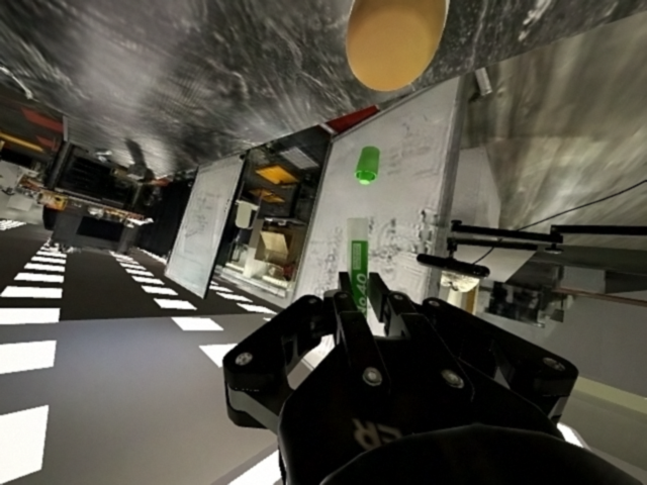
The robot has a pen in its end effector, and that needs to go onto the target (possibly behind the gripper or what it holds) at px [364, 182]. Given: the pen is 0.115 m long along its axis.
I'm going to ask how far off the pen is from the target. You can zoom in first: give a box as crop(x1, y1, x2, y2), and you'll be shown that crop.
crop(310, 170, 420, 280)
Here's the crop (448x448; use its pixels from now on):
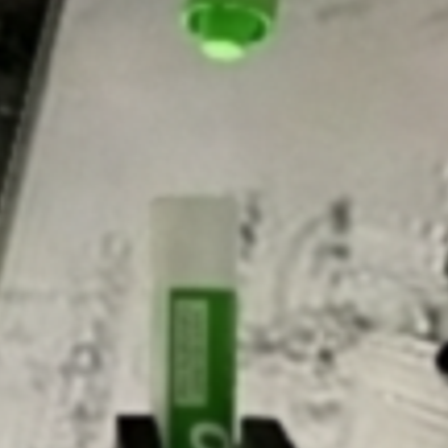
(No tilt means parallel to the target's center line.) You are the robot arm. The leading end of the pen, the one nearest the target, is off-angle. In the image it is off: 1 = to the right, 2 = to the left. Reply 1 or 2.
2
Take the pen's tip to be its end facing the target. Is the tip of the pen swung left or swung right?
It's swung left.
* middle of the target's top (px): (222, 50)
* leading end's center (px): (194, 201)
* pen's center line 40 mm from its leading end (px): (191, 398)
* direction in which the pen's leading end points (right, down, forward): [0.02, -1.00, 0.06]
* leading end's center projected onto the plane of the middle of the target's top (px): (225, 56)
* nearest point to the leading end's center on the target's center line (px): (191, 197)
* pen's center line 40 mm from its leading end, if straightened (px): (154, 393)
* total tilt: 12°
